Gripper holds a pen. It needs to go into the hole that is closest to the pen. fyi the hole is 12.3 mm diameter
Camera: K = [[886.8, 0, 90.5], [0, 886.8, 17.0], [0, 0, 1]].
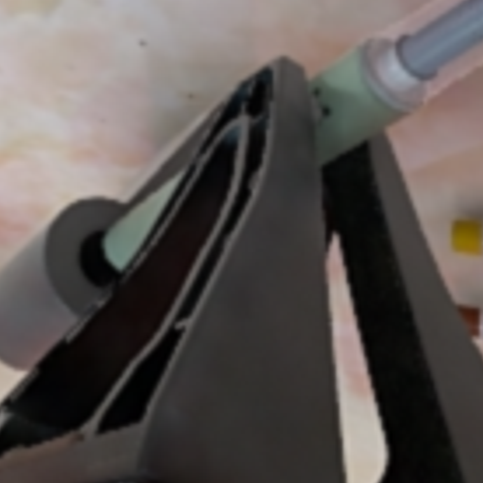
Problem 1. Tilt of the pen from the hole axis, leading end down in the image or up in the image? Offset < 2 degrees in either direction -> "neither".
Down

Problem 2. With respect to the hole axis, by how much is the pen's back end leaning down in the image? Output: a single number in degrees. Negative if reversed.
-3

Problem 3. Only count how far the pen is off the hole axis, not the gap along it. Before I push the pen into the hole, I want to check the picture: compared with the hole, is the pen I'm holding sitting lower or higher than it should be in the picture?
higher

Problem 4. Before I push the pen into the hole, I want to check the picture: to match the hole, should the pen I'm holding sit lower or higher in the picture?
lower

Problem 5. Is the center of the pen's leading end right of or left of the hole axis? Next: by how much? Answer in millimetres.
Right, 2.8 mm

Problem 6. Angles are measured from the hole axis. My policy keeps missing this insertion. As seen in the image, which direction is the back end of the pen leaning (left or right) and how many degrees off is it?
Right, 6 degrees

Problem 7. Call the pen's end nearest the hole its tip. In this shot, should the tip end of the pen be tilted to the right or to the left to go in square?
It should be tilted to the right.

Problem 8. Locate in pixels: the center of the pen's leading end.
[122, 249]

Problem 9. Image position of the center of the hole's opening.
[106, 259]

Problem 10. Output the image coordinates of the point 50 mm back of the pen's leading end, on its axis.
[264, 156]

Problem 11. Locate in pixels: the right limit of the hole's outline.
[133, 262]

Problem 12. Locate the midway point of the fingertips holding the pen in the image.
[299, 110]

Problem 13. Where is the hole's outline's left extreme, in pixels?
[78, 256]

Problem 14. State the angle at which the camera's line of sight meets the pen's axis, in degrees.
34 degrees

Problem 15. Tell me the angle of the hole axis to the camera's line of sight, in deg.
27 degrees

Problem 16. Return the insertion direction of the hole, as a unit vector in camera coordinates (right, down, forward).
[-0.35, 0.48, 0.80]

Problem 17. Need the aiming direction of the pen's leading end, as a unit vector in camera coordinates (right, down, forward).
[-0.44, 0.50, 0.74]

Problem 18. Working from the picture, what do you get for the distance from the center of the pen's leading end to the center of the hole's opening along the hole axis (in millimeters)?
1.7 mm

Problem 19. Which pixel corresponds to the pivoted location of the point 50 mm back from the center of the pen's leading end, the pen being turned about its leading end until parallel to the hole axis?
[241, 165]

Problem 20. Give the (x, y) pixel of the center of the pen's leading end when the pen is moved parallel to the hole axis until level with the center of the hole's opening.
[119, 252]
